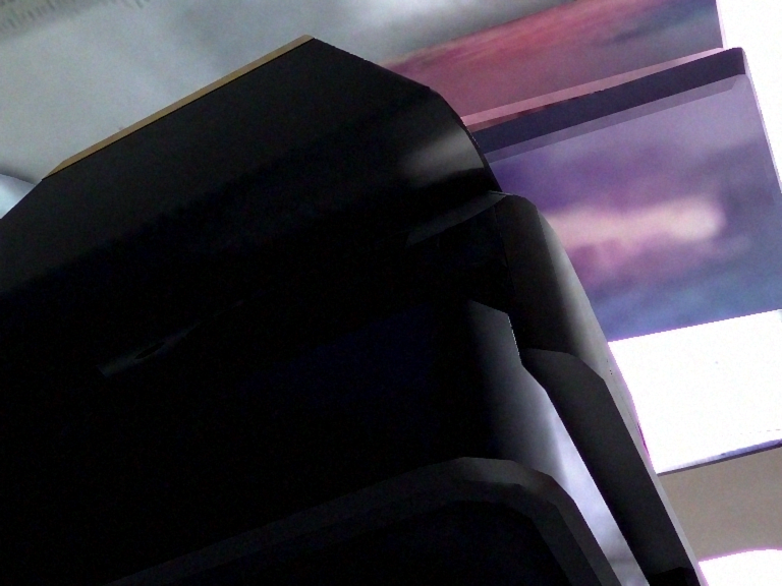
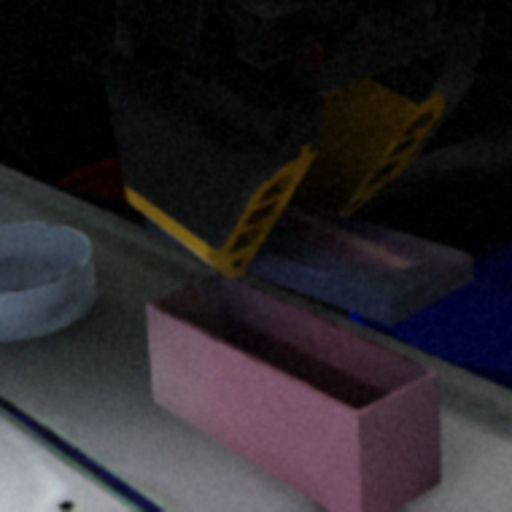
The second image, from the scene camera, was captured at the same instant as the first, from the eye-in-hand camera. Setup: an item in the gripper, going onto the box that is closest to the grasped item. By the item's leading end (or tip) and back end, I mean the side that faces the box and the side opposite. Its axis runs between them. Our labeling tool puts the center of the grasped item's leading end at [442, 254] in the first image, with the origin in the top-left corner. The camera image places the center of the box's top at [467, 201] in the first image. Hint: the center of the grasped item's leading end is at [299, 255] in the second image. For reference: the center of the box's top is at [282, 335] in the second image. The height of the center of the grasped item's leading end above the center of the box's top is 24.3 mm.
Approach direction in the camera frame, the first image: [0.21, -0.65, 0.73]
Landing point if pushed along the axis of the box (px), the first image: [465, 169]
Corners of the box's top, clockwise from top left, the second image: [142, 302], [222, 270], [442, 372], [357, 417]
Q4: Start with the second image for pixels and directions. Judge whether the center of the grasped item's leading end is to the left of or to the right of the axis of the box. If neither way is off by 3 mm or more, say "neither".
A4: Right
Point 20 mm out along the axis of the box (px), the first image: [450, 271]
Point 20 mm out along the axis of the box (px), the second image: [279, 273]
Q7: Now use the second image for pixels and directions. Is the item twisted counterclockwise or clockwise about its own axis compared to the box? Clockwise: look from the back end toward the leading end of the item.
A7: Counterclockwise
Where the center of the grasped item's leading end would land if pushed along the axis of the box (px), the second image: [303, 330]
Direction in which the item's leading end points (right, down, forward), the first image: [0.22, -0.65, 0.73]
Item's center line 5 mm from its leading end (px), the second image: [298, 240]
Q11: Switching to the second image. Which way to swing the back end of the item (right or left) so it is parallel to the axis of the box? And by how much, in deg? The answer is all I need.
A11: Right, 1 degree
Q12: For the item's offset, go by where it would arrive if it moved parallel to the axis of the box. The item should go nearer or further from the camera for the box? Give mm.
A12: Nearer, 2.9 mm.
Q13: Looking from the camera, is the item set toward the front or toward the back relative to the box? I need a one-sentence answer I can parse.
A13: It is set toward the back.
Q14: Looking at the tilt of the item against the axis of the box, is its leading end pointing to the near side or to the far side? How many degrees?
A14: Near side, 1 degree
